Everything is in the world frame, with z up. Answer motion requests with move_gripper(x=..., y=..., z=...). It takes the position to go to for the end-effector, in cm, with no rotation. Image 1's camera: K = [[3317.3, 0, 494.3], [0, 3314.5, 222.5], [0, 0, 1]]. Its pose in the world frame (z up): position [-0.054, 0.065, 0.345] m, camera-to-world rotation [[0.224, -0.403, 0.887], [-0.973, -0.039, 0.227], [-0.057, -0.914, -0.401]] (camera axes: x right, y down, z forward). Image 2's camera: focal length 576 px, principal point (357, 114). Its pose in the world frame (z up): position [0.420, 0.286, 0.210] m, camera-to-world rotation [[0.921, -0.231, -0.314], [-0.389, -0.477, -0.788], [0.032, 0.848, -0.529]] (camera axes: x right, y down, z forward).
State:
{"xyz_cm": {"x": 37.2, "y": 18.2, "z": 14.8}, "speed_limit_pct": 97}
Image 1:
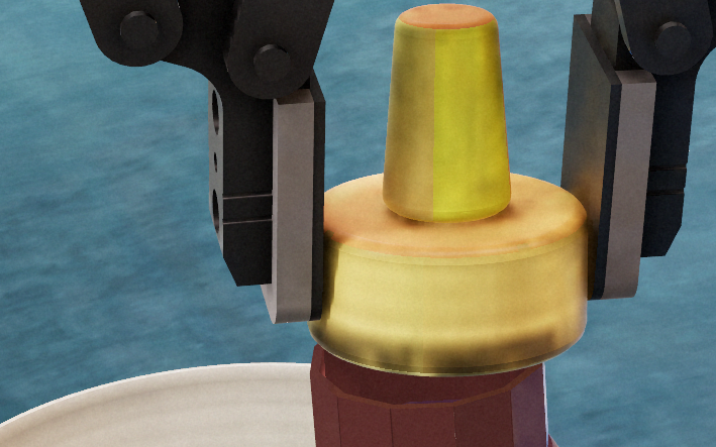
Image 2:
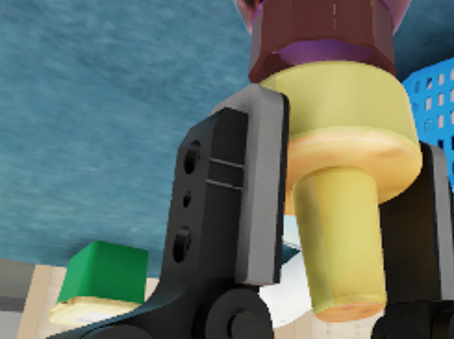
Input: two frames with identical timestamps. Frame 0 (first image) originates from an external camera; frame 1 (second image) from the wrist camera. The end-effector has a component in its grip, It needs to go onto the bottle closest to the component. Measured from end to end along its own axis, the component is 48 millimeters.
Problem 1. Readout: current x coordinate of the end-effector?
37.2
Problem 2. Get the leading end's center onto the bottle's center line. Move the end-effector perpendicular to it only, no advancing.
move_gripper(x=37.4, y=18.6, z=14.8)
